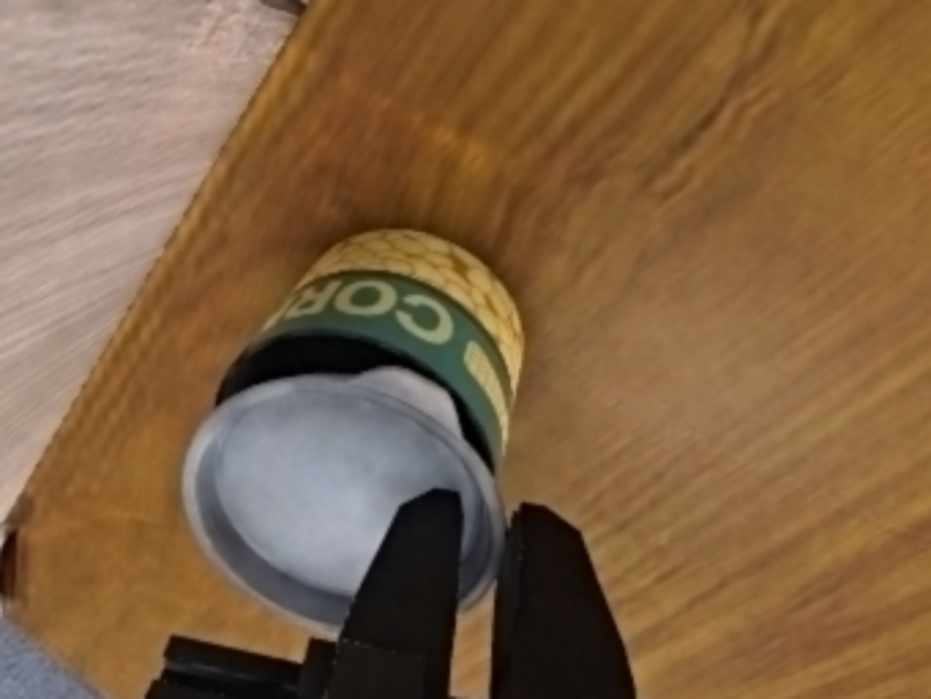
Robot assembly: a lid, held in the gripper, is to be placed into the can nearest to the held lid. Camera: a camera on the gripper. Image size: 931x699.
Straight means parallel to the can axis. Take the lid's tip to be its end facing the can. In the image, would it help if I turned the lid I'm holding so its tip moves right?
Yes
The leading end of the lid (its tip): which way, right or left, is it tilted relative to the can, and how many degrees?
Left, 5°
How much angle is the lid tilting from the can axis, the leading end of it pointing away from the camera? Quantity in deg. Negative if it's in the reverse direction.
3
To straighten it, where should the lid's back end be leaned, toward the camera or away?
It should be leaned away from the camera.
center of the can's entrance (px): (347, 458)
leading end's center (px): (345, 491)
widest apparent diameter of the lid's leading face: 282 px
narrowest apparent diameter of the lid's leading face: 212 px
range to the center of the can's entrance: 16.2 cm
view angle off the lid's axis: 44 deg
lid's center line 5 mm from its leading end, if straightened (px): (338, 508)
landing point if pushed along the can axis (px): (355, 470)
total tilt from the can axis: 6 deg
